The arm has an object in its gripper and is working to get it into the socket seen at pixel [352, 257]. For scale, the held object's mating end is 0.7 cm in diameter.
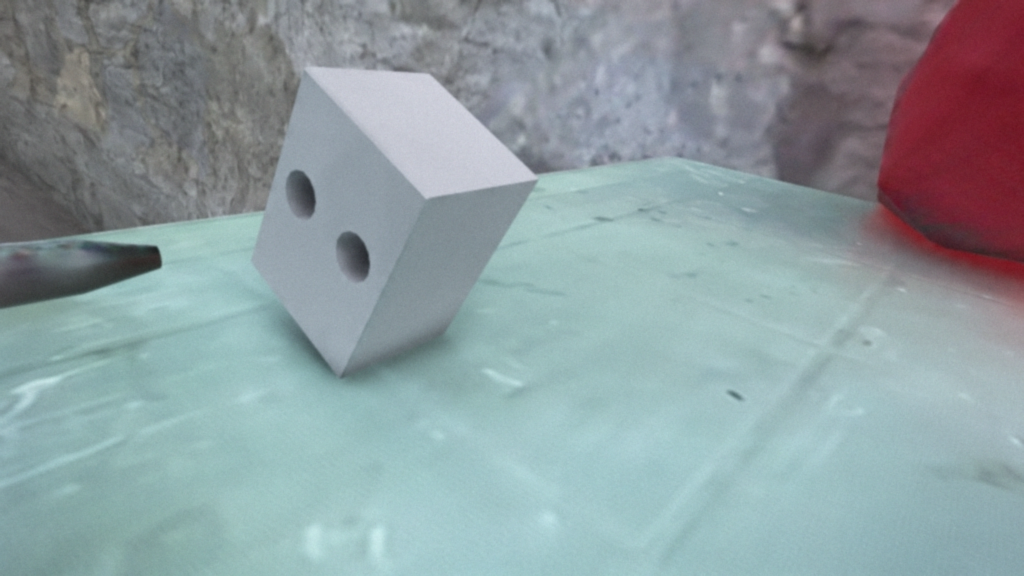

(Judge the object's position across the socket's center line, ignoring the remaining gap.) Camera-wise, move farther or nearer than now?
Farther
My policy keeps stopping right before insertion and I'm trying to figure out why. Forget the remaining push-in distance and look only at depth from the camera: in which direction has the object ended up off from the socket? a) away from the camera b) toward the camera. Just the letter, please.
b
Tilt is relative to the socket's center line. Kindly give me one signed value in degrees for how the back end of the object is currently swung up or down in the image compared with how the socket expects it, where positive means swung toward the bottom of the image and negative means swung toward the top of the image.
-4.5°
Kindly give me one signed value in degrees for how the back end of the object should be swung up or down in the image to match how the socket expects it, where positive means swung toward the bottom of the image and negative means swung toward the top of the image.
+4.5°
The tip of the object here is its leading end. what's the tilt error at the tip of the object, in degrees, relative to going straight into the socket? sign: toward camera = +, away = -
+5.4°
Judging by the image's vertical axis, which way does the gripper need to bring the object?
Down
